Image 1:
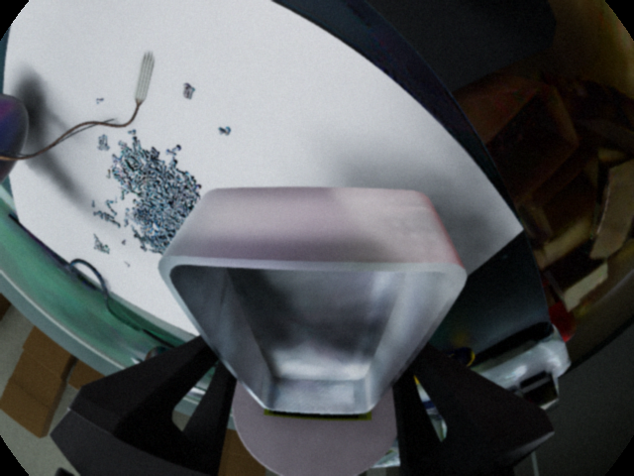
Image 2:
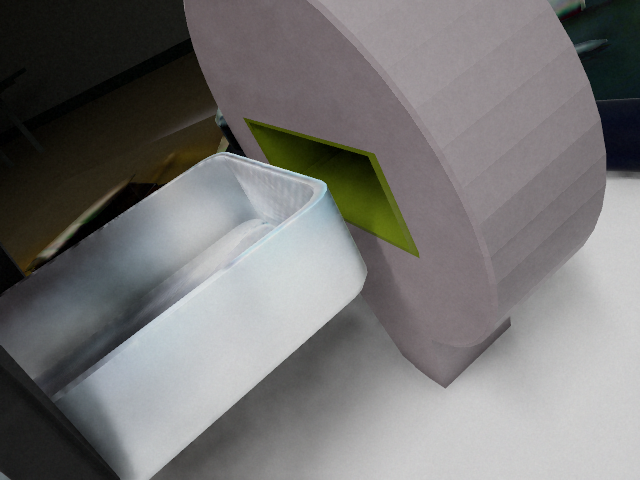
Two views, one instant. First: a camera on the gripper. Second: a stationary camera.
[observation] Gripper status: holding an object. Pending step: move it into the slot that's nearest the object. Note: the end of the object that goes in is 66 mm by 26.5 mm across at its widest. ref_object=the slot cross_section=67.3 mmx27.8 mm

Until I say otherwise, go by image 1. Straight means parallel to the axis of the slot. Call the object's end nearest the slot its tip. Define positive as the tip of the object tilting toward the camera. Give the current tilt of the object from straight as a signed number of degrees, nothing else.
-2
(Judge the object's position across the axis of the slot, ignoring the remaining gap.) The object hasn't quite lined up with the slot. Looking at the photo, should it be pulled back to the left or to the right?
It should be pulled back to the right.
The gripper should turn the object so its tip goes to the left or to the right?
So the tip goes to the left.
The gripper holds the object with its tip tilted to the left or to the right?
The tip is tilted to the right.
